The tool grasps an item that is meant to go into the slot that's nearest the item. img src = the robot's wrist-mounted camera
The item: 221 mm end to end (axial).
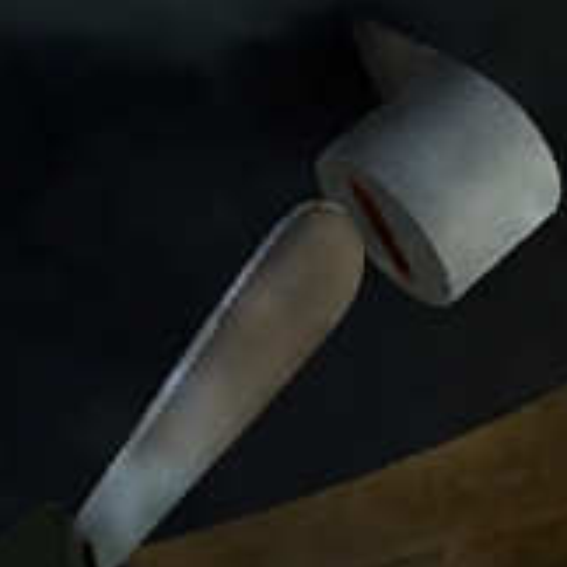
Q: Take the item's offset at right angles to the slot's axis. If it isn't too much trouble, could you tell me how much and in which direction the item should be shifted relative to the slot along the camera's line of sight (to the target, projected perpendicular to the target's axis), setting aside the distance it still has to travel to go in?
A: 17 mm away from the camera

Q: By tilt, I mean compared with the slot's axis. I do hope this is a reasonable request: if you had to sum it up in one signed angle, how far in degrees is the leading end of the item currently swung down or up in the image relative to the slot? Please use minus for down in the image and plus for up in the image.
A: +10°

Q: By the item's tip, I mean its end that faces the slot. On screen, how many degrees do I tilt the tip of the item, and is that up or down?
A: 10°, down

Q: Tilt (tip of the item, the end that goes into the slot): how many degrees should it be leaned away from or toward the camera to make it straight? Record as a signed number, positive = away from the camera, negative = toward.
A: -14°

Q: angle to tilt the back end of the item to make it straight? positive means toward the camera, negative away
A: -14°

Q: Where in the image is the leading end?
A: (351, 221)

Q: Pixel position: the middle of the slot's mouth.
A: (382, 231)

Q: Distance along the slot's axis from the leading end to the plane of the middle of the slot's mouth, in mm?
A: 9 mm

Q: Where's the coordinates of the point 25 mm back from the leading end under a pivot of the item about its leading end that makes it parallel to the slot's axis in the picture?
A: (240, 315)

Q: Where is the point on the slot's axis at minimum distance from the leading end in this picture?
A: (348, 259)

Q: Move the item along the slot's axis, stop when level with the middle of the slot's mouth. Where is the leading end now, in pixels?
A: (388, 190)
